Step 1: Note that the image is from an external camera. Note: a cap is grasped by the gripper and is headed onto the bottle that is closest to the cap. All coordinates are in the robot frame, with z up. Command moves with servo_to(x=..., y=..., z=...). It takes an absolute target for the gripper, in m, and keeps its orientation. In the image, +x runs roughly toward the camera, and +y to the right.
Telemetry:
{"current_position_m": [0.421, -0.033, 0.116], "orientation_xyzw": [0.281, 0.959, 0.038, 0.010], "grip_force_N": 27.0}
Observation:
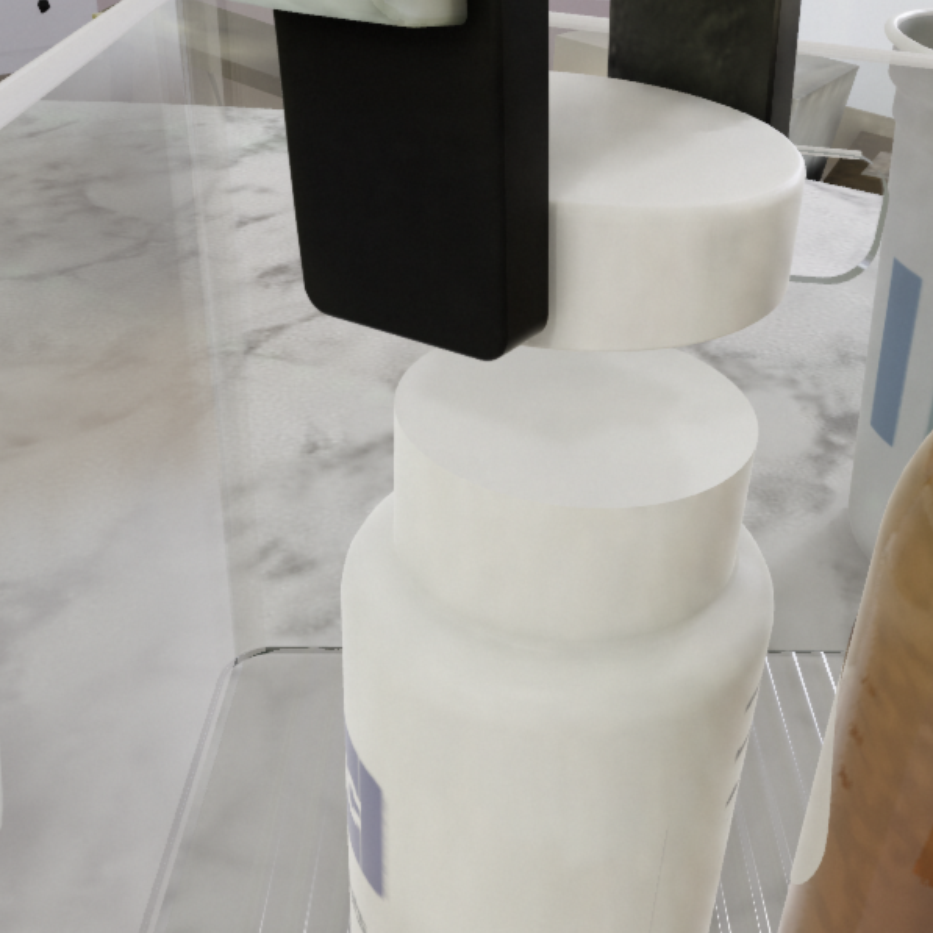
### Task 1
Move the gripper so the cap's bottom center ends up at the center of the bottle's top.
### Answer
servo_to(x=0.423, y=-0.030, z=0.099)

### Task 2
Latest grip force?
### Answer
27.0 N

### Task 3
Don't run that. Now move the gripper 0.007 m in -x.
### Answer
servo_to(x=0.414, y=-0.033, z=0.116)
